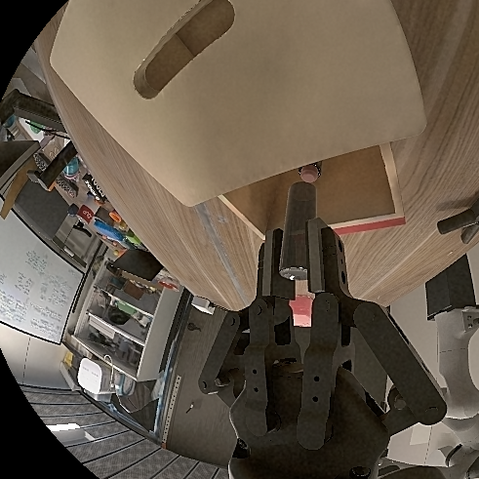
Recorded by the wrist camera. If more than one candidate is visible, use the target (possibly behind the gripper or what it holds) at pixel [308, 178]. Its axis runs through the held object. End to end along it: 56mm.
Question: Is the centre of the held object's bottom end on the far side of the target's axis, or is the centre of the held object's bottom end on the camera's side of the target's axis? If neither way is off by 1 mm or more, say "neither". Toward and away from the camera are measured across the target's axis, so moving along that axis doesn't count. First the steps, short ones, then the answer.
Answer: Leading end at (303, 192), target at (308, 178)
Gap along the axis ≈ 9.8 mm
Pushed straight on, it lands at (304, 181)
Its miss has a component of 3.8 px away from the camera
Scale that way ≈ 1.08 px/mm
Offset = 3.8 / 1.08 = 3.5 mm
Final answer: Far side
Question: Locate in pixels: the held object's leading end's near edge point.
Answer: (304, 181)
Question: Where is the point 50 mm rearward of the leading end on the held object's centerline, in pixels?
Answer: (297, 263)
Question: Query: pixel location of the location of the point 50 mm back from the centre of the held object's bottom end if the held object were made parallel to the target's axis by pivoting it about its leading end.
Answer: (289, 262)
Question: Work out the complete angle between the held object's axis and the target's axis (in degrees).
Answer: 5°
